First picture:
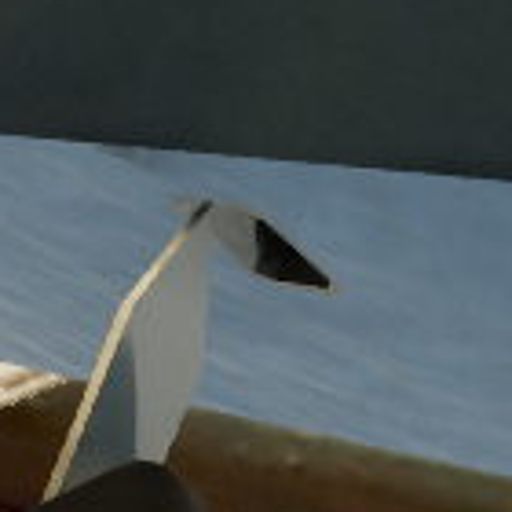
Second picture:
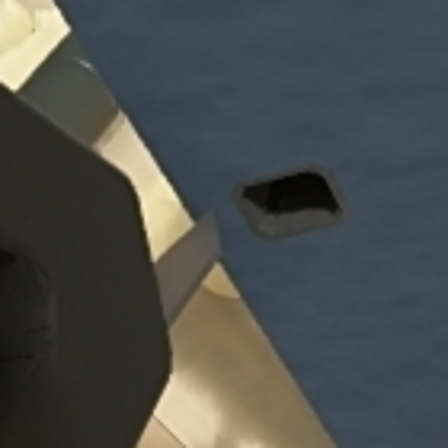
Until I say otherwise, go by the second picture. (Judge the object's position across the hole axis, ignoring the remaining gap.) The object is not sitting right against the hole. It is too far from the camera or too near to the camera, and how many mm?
Too far from the camera, by 1.9 mm.
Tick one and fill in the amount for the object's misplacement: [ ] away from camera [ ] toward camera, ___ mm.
Away from camera, 1.9 mm
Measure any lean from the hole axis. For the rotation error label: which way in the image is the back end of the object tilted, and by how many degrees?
Left, 10°
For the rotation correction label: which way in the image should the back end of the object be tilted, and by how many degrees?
Right, 10°
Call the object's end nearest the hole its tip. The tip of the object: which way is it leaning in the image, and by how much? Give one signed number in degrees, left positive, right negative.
-10°
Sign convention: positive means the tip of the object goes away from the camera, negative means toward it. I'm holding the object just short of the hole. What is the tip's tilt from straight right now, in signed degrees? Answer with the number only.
8
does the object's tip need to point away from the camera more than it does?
no
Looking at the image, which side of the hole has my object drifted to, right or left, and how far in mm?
Left, 6.2 mm
